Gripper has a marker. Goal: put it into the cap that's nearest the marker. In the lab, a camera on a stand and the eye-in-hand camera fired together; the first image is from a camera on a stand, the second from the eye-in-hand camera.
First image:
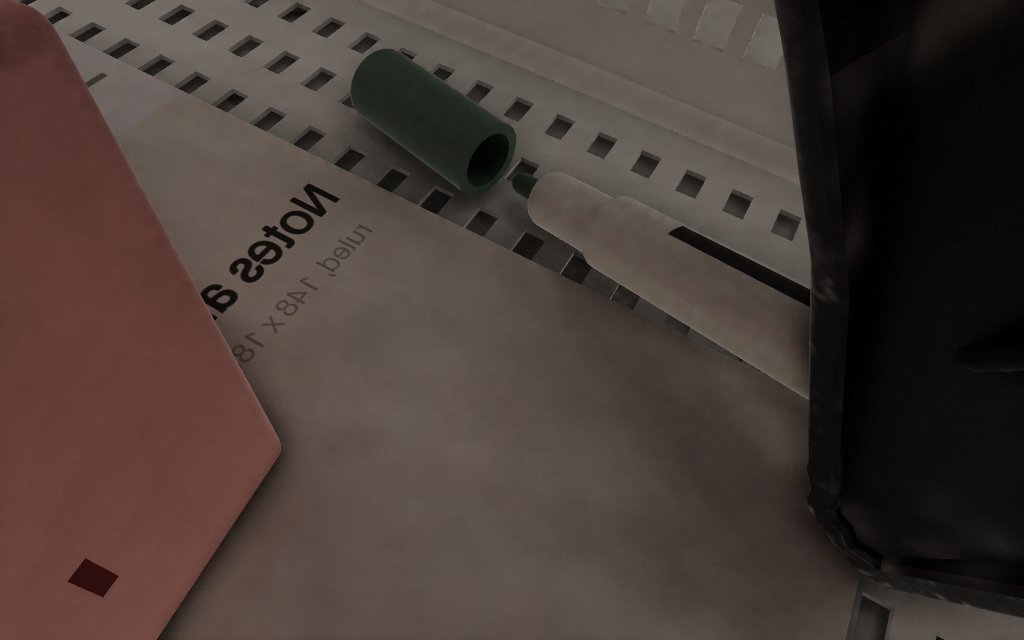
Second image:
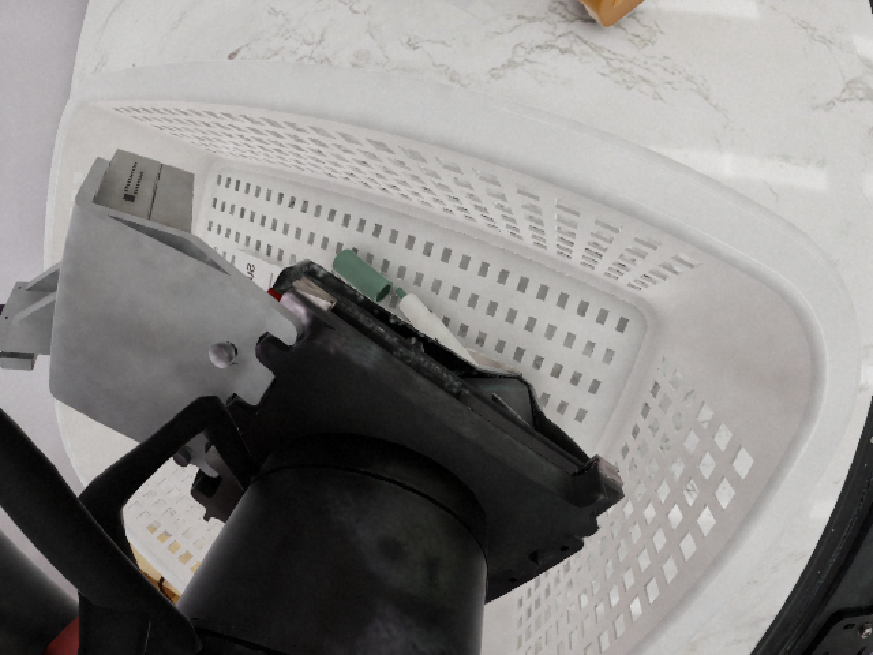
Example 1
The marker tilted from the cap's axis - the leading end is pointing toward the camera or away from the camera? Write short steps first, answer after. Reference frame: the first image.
If it were straight, the marker would be seen about 61° from end-on
It's seen about 46° from end-on
Its tail end leans 61 - 46 = 15° toward the camera, so its leading end points away from the camera
Final answer: away
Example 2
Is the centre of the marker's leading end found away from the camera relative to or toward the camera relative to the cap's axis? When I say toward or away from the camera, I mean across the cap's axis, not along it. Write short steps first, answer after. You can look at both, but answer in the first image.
The first image: leading end at (517, 180), cap at (488, 160)
The second image: leading end at (397, 289), cap at (383, 293)
Let g be the gap along the axis, d the offset away from the first image's camera, and s the offset downward in the first image
s ≈ 0.0 mm
In the first image it looks 6.2 mm out along the axis: 0.85 g + 0.53 d = 6.2
In the second image it looks -5.8 mm across the axis (down is positive): -0.89 d + 0.46 s = -5.8
Solving: g = 3.2 mm, d = 6.5 mm
Final answer: away
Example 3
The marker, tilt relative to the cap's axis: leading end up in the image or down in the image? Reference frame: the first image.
down
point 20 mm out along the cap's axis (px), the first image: (576, 222)
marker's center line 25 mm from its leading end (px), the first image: (619, 237)
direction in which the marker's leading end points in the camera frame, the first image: [-0.63, -0.48, 0.61]
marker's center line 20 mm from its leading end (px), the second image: (421, 317)
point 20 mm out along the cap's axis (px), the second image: (414, 318)
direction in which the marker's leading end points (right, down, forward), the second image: [-0.59, -0.71, 0.39]
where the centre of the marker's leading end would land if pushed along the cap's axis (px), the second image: (392, 285)
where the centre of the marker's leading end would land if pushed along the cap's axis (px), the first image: (504, 171)
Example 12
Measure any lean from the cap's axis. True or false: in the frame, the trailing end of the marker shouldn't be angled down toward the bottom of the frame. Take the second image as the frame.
True
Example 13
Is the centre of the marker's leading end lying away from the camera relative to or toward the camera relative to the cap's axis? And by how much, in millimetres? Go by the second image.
3.1 mm away
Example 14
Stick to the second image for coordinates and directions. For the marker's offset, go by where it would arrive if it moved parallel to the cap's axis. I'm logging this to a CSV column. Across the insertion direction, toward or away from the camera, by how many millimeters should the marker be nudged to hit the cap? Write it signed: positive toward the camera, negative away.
3.1
